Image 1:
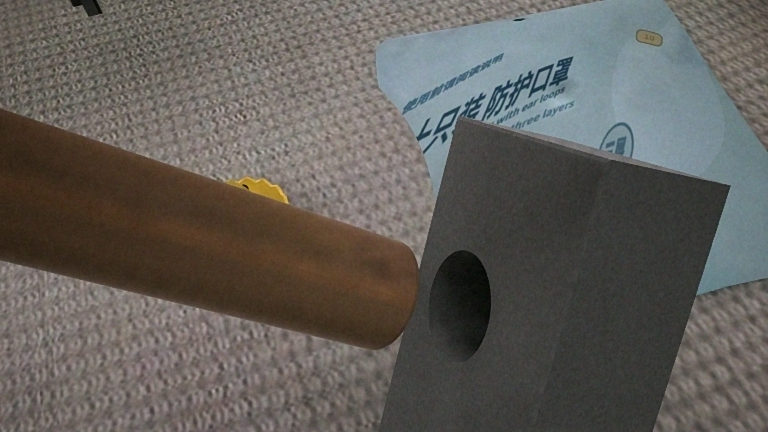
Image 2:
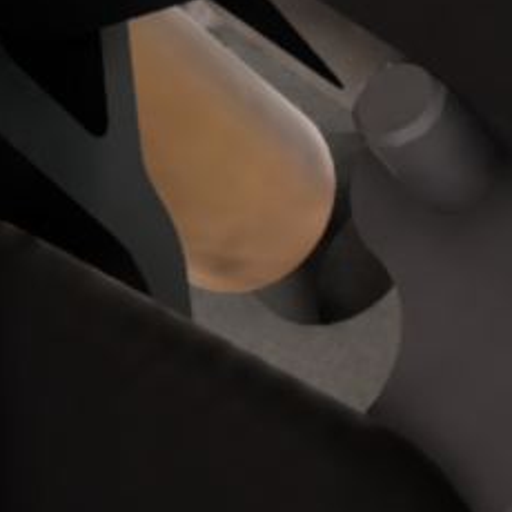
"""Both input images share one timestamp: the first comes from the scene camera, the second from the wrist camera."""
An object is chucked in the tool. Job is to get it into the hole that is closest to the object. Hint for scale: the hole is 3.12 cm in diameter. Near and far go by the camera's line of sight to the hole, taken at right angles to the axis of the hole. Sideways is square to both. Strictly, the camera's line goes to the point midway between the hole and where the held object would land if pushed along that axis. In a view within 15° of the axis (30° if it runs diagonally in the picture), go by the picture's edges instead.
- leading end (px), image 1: (388, 296)
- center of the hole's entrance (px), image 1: (457, 305)
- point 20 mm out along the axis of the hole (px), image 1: (394, 300)
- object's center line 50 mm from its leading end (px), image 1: (208, 244)
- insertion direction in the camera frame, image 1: [0.88, 0.13, 0.46]
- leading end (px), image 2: (242, 195)
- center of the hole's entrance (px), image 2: (328, 226)
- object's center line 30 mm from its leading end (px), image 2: (148, 127)
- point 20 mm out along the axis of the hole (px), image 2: (259, 176)
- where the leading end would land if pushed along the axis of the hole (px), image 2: (330, 257)
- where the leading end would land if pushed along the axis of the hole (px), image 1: (468, 303)
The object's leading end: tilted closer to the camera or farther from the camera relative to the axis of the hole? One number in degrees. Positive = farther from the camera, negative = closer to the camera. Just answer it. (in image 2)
10.2
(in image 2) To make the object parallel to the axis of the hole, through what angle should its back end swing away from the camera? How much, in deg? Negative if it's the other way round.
10.2
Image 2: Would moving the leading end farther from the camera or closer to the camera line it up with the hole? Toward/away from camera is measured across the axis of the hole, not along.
farther
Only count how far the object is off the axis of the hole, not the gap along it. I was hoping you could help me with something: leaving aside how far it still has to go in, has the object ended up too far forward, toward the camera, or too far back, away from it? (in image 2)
forward
